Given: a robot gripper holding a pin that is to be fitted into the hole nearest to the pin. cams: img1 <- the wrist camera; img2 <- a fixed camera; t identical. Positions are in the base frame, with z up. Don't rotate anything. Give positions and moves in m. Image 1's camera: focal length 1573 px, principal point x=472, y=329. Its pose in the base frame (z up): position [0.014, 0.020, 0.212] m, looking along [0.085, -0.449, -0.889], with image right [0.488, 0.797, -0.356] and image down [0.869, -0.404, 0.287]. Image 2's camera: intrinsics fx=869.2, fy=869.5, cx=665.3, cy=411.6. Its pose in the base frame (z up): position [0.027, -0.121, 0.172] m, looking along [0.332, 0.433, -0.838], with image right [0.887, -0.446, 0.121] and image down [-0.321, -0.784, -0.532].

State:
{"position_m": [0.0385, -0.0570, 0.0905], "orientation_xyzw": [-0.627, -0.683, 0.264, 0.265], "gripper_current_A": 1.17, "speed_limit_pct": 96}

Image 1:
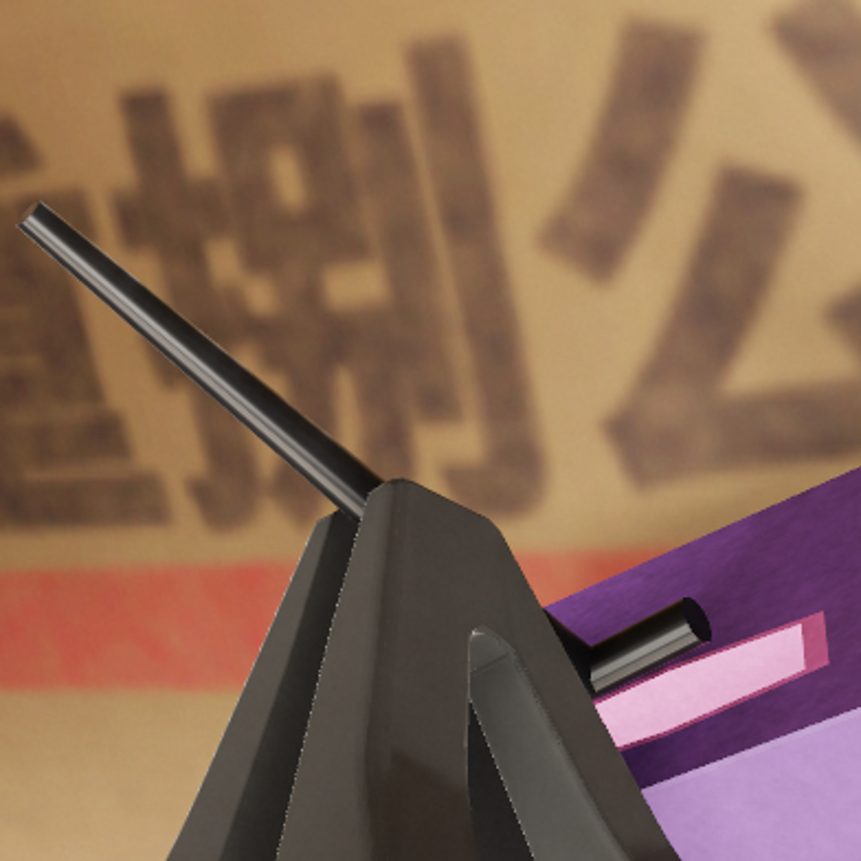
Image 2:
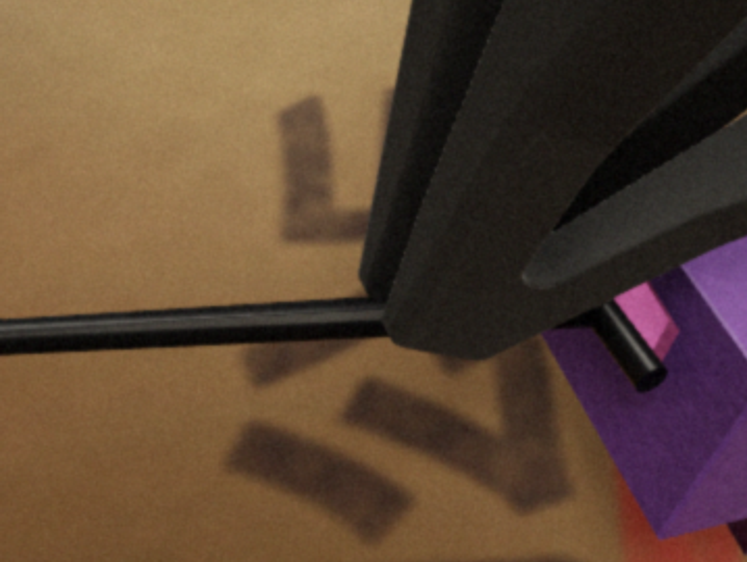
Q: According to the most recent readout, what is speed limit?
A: 96%

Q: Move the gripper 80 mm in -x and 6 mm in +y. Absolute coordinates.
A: [-0.0415, -0.0510, 0.0905]
